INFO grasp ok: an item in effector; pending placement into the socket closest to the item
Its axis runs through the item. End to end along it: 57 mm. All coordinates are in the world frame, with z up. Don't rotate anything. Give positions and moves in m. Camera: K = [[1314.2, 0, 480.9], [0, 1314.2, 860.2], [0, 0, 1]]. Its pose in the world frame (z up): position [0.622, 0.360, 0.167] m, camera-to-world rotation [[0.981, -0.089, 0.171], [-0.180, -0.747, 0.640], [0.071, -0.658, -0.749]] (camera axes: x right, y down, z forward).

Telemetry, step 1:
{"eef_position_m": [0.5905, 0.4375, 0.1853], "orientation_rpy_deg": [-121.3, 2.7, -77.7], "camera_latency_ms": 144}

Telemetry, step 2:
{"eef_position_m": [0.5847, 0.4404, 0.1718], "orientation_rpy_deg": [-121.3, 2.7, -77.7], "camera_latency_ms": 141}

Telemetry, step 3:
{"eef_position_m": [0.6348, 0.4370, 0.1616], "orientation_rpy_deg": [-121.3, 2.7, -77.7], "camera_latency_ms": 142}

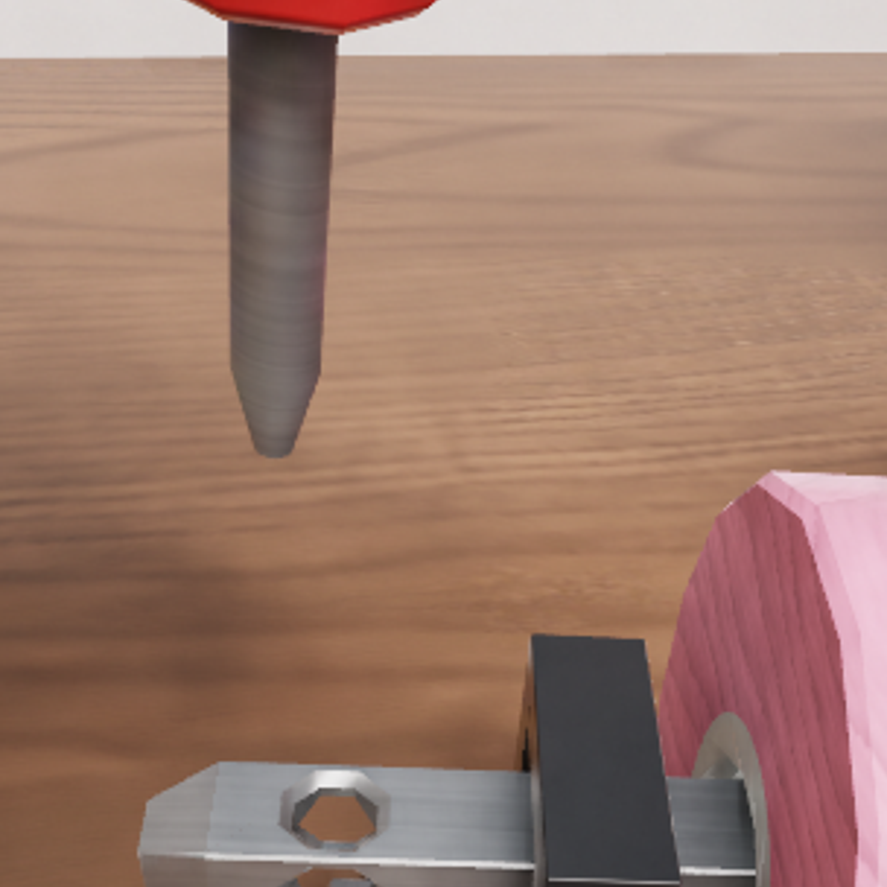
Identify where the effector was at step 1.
[0.5905, 0.4375, 0.1853]

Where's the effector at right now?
[0.6348, 0.4370, 0.1616]
